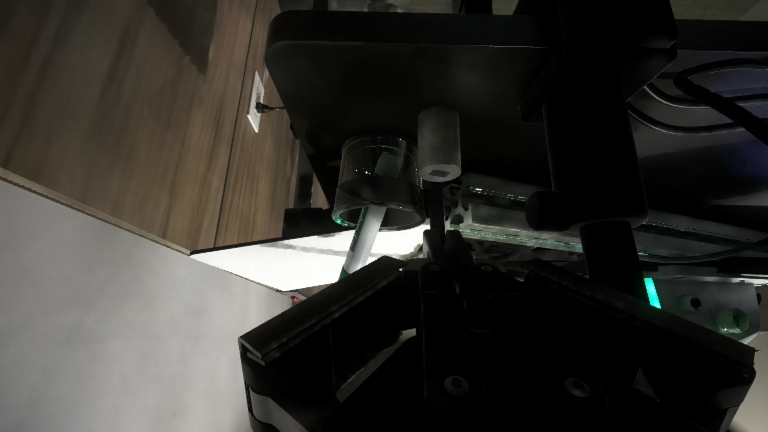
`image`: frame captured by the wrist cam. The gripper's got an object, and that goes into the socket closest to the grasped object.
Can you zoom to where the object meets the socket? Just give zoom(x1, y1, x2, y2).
zoom(380, 150, 480, 250)
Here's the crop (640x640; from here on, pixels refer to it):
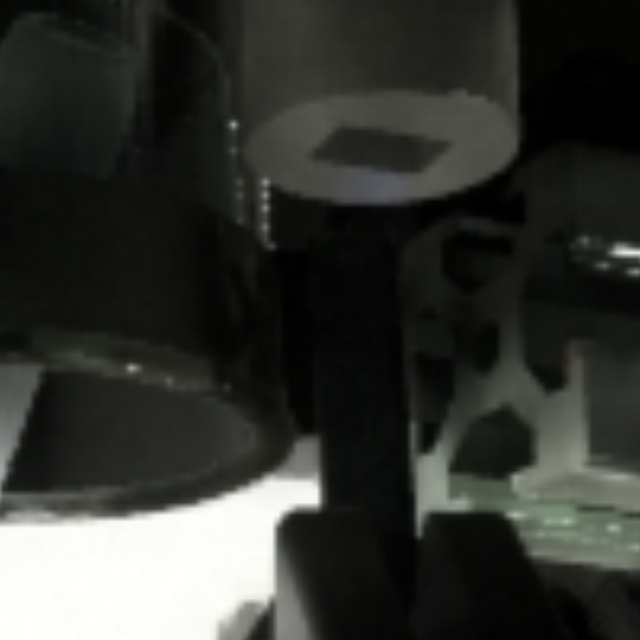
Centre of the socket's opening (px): [379, 150]
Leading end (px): [351, 239]
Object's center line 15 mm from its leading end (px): [360, 382]
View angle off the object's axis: 55 degrees
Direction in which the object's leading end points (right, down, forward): [0.03, -0.86, 0.50]
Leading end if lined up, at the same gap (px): [381, 236]
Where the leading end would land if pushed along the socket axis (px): [349, 153]
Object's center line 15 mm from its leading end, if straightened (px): [354, 399]
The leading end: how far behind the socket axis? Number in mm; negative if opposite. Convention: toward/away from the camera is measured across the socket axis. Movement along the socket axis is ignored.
+0.4
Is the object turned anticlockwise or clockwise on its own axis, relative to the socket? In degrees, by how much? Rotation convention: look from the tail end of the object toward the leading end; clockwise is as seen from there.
Hard to tell from this view: somewhere between 15 degrees anticlockwise and 50 degrees anticlockwise. A closer look or another angle would help.
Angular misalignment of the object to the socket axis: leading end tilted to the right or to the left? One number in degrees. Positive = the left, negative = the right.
+2
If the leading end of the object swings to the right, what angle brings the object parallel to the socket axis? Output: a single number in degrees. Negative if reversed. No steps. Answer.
+2
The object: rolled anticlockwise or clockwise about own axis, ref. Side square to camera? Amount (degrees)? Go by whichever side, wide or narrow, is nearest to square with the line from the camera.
Hard to tell from this view: probably between 34 degrees clockwise and 2 degrees anticlockwise. I'd look again from closer, or from another side.
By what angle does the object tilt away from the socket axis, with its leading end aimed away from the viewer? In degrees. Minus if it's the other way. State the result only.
+13
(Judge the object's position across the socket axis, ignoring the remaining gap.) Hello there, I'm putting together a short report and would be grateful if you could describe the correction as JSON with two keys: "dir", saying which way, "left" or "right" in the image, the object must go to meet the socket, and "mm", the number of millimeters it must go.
{"dir": "right", "mm": 2.7}
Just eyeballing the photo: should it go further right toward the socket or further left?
It should go further right.
